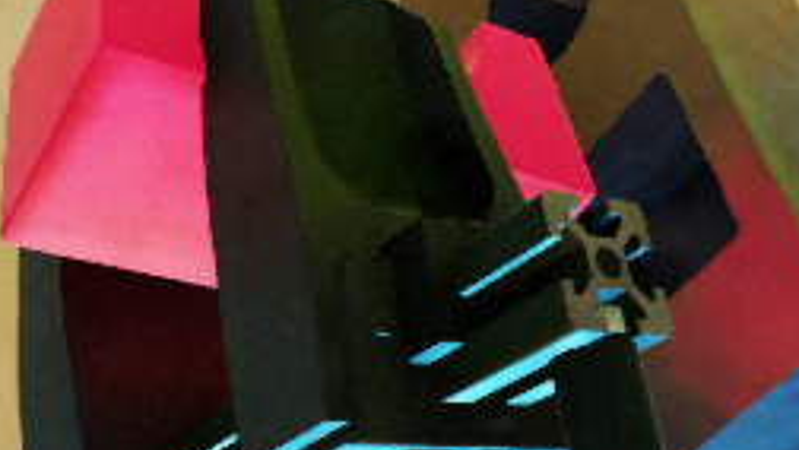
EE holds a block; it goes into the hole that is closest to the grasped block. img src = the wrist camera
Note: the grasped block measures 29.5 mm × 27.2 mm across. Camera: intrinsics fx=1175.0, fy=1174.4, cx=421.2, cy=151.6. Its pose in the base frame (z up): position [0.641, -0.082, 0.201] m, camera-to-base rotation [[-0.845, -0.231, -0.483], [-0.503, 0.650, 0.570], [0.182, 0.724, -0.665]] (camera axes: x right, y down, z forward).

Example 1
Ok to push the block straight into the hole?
Yes. It's lined up and straight, so slide it straight in.
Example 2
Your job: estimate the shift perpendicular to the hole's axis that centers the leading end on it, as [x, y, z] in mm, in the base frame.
[0.0, -0.2, -0.3]
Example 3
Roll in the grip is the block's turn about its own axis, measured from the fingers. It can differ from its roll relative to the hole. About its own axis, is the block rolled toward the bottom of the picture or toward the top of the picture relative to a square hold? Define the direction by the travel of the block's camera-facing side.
Up
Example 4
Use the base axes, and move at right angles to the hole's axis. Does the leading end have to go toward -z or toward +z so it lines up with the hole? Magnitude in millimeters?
-z, 0.3 mm
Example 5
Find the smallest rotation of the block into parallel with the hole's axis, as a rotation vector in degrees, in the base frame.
[0, 0, 2]
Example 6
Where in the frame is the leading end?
(501, 189)
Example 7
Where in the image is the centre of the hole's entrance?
(625, 220)
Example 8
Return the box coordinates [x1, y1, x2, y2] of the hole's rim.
[534, 66, 741, 375]
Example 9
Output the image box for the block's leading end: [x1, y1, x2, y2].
[421, 40, 601, 341]
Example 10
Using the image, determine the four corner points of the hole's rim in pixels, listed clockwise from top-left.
(663, 66), (741, 231), (588, 375), (534, 211)
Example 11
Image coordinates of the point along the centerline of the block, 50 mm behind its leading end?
(129, 81)
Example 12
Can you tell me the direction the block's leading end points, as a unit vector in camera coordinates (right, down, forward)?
[0.83, 0.25, 0.50]
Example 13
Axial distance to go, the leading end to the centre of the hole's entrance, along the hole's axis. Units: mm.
21.0 mm
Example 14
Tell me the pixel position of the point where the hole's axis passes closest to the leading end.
(501, 187)
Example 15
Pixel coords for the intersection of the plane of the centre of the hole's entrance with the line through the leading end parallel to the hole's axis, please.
(625, 223)
